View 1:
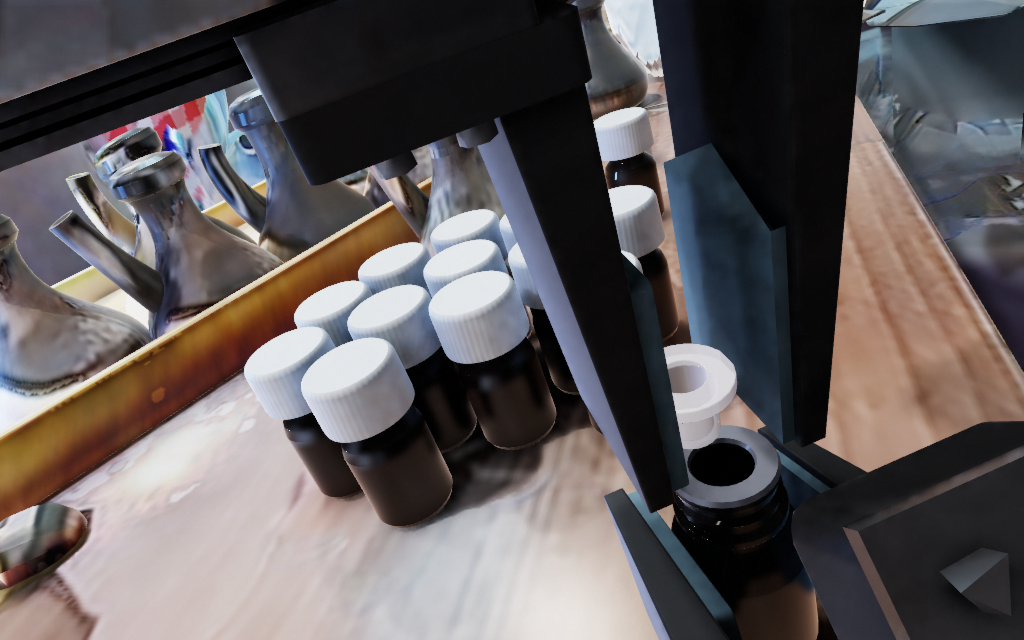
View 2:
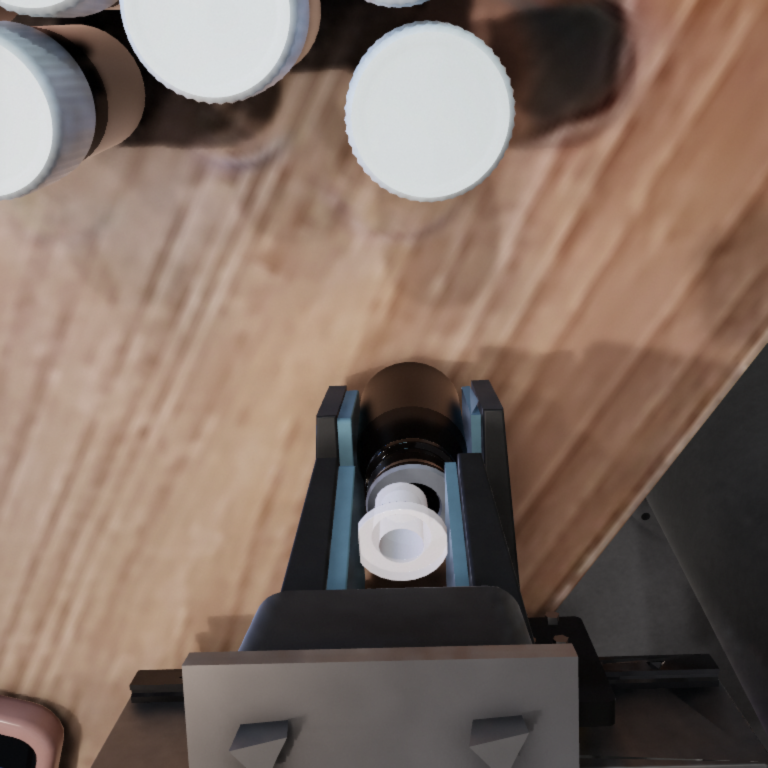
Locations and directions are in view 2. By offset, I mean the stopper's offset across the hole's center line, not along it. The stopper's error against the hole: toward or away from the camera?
Toward
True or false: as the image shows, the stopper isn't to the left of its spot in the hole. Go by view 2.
False
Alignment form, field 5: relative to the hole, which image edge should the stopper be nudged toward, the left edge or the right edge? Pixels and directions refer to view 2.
Right edge
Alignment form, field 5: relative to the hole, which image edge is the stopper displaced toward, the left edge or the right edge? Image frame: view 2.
Left edge
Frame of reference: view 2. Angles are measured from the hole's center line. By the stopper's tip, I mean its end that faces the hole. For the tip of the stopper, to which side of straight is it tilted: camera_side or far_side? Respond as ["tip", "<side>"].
["tip", "camera_side"]
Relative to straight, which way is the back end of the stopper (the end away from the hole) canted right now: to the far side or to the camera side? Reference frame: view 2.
Far side
